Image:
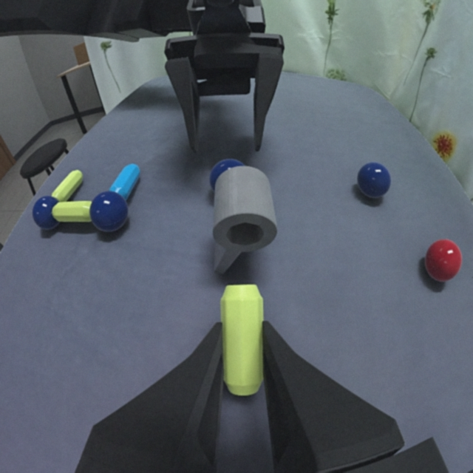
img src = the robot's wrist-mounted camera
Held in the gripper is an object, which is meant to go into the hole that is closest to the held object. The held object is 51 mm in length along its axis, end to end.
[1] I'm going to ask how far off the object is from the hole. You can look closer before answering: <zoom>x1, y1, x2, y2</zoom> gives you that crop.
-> <zoom>150, 100, 430, 380</zoom>
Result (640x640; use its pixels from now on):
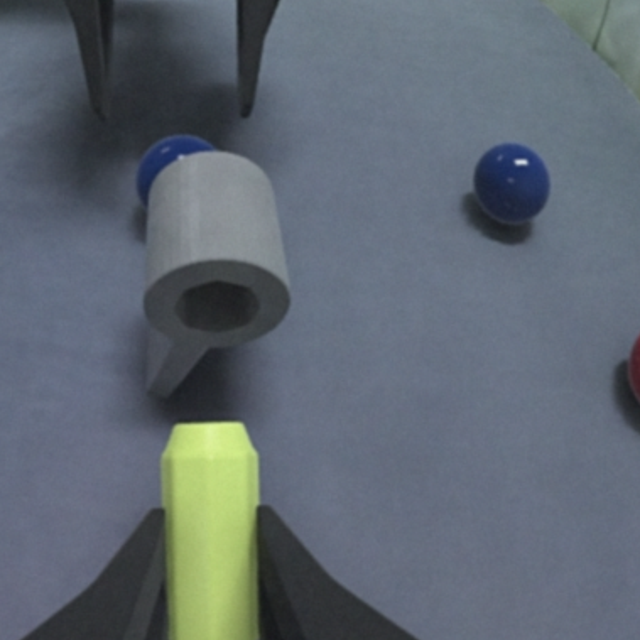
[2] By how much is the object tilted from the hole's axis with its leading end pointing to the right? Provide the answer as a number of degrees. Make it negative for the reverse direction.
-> 0.8
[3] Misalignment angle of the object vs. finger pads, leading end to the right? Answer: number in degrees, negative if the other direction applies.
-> 0.0
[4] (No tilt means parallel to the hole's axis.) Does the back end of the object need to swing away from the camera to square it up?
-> No
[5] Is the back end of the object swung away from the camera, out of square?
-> Yes
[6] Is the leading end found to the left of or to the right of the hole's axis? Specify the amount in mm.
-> 3.0 mm left
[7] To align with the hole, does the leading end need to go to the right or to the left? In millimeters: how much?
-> 3.0 mm right
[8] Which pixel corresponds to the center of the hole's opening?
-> (217, 308)
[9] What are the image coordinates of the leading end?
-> (208, 423)
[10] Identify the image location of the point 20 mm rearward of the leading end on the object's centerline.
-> (211, 522)
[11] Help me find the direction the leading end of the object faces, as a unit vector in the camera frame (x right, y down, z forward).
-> [-0.02, -0.97, 0.22]
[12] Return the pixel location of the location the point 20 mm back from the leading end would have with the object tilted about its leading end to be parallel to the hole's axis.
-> (211, 520)
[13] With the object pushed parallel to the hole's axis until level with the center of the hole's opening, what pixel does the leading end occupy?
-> (204, 308)
